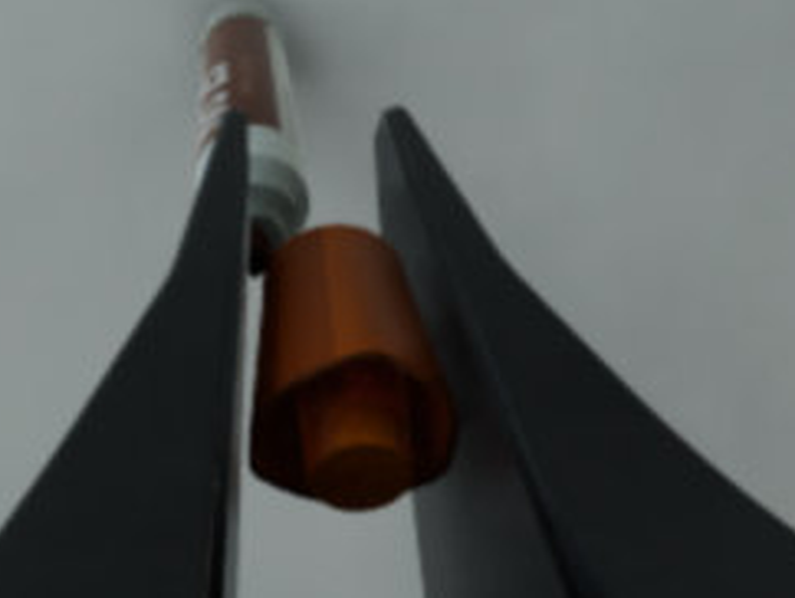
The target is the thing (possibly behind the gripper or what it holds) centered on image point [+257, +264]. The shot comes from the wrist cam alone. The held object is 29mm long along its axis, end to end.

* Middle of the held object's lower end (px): [334, 281]
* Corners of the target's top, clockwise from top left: [237, 263], [258, 247], [276, 265], [255, 281]
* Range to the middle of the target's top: 13.6 cm
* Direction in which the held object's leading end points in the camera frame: [-0.09, -0.44, 0.89]
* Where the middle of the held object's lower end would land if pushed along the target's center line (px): [314, 191]
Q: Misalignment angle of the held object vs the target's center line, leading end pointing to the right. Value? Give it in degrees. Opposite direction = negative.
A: 2
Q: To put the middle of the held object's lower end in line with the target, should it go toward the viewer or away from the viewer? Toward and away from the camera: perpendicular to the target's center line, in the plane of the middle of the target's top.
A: Away
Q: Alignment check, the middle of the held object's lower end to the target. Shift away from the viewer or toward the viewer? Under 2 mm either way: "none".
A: Away
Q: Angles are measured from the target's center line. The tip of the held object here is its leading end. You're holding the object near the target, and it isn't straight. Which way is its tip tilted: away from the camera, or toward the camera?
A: toward
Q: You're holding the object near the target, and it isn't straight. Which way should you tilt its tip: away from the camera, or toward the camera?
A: away
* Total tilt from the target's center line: 8 degrees
